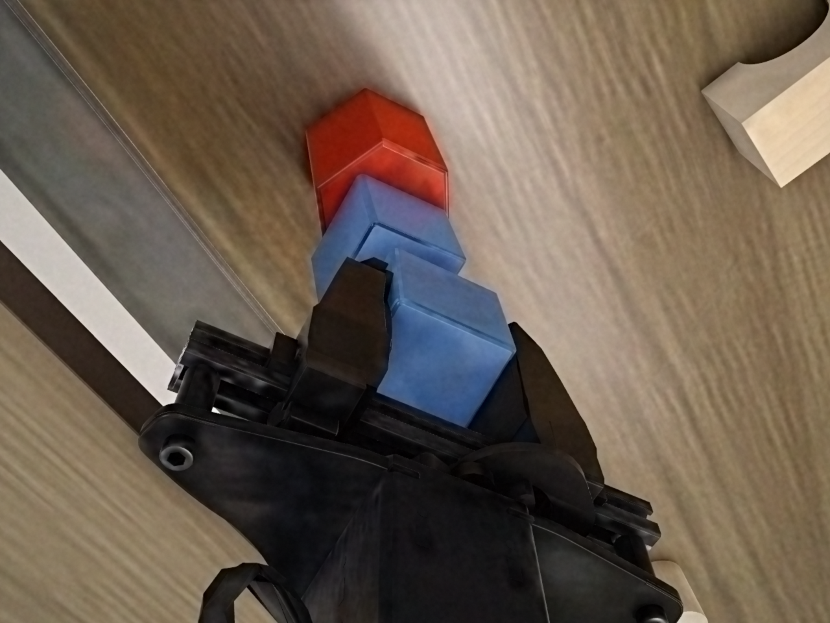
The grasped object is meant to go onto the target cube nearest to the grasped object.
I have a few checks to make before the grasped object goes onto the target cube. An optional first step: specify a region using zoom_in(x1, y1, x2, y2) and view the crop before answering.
zoom_in(300, 160, 620, 480)
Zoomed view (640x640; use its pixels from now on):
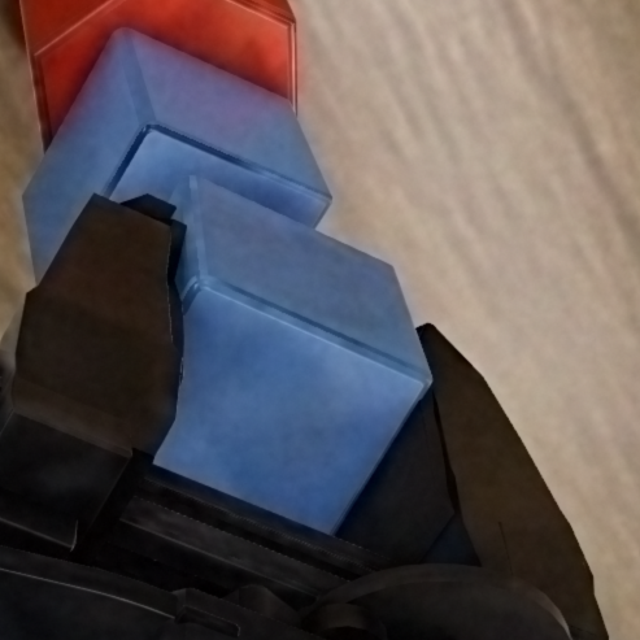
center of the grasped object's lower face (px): (236, 318)
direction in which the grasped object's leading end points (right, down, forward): [-0.06, -0.43, 0.90]
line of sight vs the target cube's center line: 33 degrees
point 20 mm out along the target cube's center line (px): (211, 340)
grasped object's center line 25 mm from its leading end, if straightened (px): (273, 440)
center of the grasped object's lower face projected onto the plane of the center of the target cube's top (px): (220, 264)

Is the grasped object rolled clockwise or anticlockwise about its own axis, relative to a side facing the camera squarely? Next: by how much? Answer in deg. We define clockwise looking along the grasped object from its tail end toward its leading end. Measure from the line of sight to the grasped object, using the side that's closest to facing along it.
clockwise, 35 degrees

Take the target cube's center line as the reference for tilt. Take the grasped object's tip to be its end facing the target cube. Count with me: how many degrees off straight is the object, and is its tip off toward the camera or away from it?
9 degrees, away from the camera.

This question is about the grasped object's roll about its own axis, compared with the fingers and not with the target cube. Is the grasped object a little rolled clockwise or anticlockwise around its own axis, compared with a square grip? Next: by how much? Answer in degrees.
0 degrees

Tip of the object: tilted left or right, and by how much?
Right by 4°

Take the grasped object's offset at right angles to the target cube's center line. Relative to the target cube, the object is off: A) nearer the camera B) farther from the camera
B

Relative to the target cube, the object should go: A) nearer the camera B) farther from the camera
A

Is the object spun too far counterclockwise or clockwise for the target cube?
Counterclockwise

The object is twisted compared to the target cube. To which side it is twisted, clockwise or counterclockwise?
Counterclockwise

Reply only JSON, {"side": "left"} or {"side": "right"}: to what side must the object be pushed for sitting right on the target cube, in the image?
{"side": "left"}

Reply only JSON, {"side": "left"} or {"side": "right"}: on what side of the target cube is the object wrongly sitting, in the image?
{"side": "right"}
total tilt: 10 degrees
